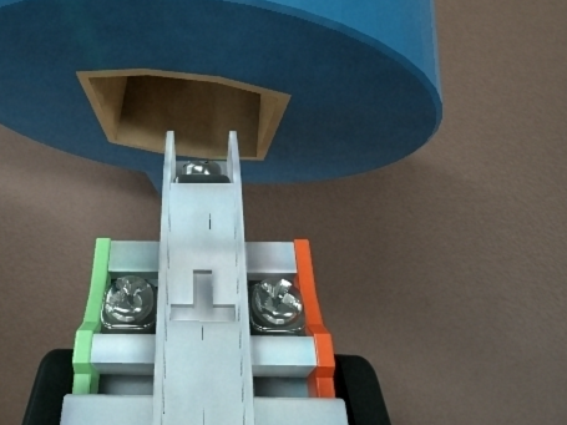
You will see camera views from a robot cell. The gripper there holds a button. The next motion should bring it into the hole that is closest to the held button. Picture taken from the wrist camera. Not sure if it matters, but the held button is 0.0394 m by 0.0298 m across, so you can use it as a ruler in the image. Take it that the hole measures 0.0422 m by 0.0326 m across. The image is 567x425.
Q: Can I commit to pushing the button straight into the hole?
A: No. Swing the button's rear end 6 deg left and 14 deg farther from the camera, pivoting on its leading end. Shift the button 4.5 mm left and 8.1 mm farther from the camera. Then slide it straight in.
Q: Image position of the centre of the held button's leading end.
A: (201, 179)
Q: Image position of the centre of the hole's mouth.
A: (183, 122)
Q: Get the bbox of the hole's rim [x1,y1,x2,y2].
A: [88, 75, 277, 156]
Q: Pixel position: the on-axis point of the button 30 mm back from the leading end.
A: (202, 374)
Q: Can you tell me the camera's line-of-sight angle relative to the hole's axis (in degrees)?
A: 70 deg
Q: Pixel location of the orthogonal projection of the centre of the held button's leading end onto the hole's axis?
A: (175, 187)
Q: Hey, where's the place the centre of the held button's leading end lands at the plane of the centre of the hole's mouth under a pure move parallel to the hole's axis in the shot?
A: (209, 111)
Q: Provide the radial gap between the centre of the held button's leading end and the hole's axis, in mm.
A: 9.3 mm
